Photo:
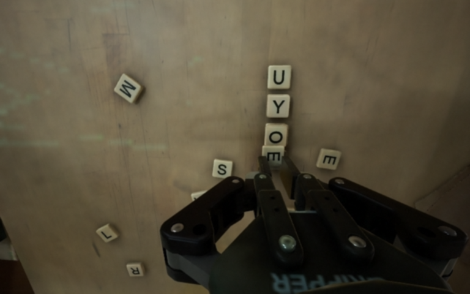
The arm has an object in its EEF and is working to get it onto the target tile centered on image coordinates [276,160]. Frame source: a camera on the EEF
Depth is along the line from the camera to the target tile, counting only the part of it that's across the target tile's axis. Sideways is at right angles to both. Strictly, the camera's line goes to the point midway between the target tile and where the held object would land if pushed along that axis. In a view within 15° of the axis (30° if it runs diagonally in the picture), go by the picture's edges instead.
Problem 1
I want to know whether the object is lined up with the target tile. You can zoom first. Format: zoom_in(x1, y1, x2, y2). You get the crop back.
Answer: zoom_in(220, 110, 320, 210)
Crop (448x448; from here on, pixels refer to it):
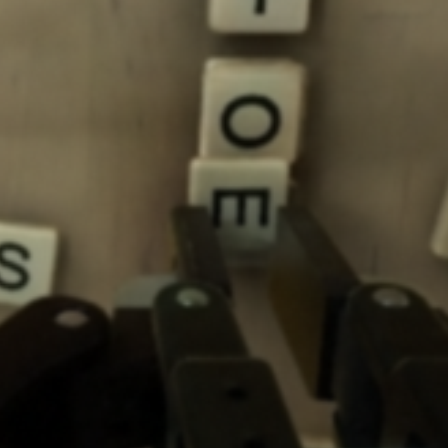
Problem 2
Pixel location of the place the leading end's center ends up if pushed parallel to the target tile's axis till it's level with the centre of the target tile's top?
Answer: (231,191)
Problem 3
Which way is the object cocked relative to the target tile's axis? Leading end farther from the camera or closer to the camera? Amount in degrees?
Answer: 0°
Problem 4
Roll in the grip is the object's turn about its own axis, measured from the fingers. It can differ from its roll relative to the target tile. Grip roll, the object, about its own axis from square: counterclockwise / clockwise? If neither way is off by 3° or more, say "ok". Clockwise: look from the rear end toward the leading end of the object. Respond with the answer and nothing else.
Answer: ok
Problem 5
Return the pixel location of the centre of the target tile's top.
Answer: (252,227)
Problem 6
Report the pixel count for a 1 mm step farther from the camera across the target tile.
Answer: 4.4
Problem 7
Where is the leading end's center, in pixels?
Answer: (235,200)
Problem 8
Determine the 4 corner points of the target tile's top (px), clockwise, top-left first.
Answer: (209,184), (301,185), (294,269), (204,268)
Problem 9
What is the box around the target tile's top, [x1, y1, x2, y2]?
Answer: [204, 184, 301, 269]
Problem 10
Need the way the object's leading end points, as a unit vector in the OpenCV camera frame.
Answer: [0.00, -0.29, 0.96]
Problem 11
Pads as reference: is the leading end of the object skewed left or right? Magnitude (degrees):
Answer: Hard to tell from this view: probably between 17° left and 12° right. I'd look again from closer, or from another side.
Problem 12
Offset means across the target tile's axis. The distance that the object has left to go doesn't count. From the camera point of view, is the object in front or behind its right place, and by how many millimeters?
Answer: In front, 9.3 mm
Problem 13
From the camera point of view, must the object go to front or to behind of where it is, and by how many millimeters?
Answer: To behind, 9.3 mm
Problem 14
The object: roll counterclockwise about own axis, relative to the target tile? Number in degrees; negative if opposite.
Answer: 1
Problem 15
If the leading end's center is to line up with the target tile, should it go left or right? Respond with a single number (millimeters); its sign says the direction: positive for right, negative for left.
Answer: 0.8
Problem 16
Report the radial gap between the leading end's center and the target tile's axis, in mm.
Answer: 9.4 mm
